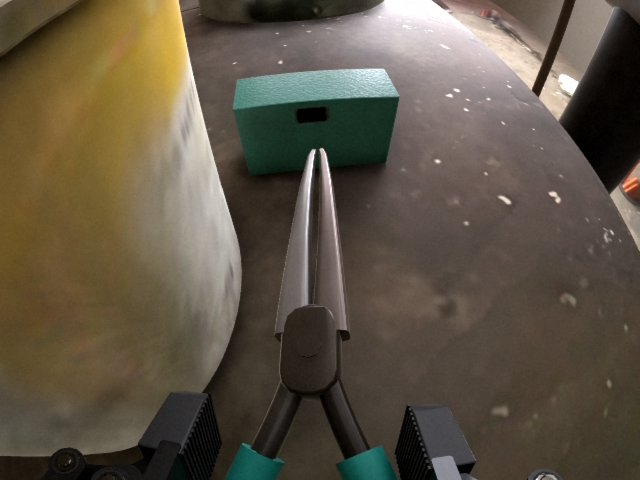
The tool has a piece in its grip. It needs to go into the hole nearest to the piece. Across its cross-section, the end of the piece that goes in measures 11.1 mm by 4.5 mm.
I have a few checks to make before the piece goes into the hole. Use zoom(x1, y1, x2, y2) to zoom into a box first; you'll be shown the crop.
zoom(230, 60, 390, 220)
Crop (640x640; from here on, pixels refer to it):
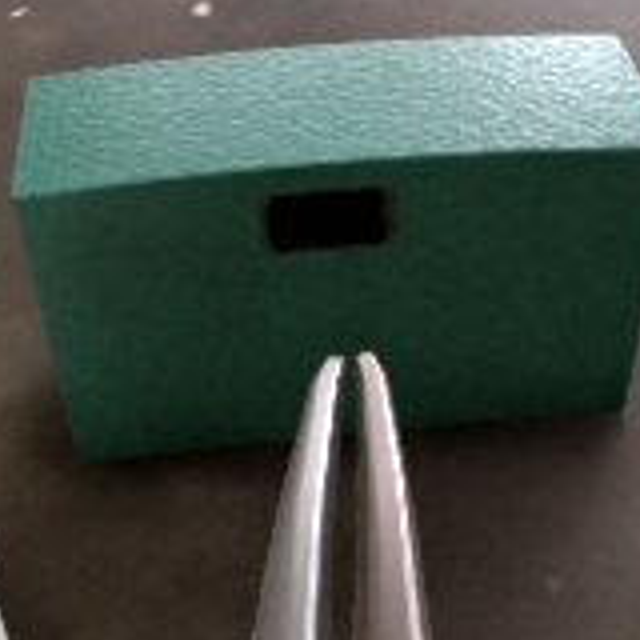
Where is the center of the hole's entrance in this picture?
[328, 220]
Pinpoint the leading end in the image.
[350, 363]
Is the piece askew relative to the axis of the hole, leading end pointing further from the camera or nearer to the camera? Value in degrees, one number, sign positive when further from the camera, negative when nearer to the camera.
10
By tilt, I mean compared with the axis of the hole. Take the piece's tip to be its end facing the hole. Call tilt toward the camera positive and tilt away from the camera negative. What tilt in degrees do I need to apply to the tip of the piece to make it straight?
+10°
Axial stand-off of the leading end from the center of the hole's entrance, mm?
30 mm
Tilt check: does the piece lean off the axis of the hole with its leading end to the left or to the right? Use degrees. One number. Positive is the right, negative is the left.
6
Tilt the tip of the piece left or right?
Left
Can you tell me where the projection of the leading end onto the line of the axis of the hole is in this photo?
[358, 381]
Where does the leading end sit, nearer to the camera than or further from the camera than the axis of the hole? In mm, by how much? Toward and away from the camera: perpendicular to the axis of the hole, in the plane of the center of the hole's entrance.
Nearer, 3 mm
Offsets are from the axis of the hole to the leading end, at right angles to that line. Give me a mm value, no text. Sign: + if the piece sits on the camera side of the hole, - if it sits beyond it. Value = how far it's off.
3
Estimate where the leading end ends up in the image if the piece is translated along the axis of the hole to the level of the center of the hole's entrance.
[321, 203]
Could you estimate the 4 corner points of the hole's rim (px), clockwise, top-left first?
[264, 198], [390, 187], [389, 242], [269, 253]
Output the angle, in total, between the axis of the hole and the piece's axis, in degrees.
12°
